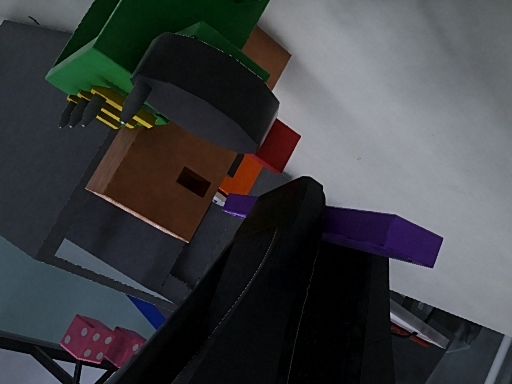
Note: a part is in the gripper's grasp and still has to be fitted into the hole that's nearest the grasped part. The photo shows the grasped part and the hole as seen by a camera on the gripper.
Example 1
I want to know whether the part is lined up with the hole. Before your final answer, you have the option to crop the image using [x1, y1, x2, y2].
[140, 160, 270, 290]
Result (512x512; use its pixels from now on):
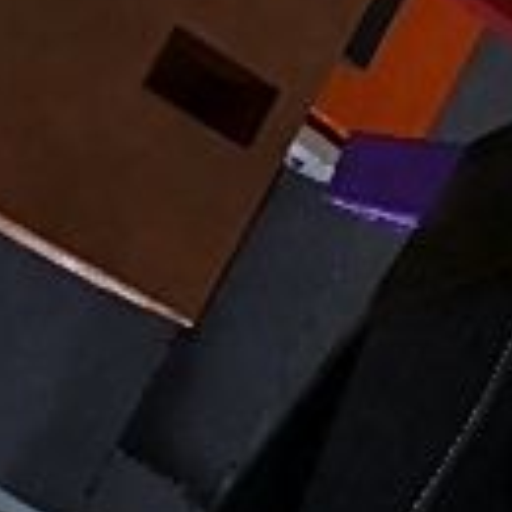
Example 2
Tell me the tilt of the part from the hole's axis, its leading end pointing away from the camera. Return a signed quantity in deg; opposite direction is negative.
+7
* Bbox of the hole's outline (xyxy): [141, 23, 281, 151]
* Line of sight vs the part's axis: 22°
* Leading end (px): (398, 190)
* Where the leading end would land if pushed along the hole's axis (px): (240, 150)
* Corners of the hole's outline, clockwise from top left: (175, 23), (281, 90), (248, 151), (141, 85)
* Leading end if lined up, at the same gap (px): (368, 118)
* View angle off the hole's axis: 23°
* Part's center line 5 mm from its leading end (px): (421, 195)
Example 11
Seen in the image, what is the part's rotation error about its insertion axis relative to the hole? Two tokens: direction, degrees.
anticlockwise 7
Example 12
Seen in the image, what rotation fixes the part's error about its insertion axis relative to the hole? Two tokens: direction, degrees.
clockwise 7
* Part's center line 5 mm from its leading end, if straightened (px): (428, 198)
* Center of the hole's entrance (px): (212, 88)
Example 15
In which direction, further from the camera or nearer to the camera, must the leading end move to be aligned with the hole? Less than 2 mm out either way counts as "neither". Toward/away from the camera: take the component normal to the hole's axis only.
Nearer
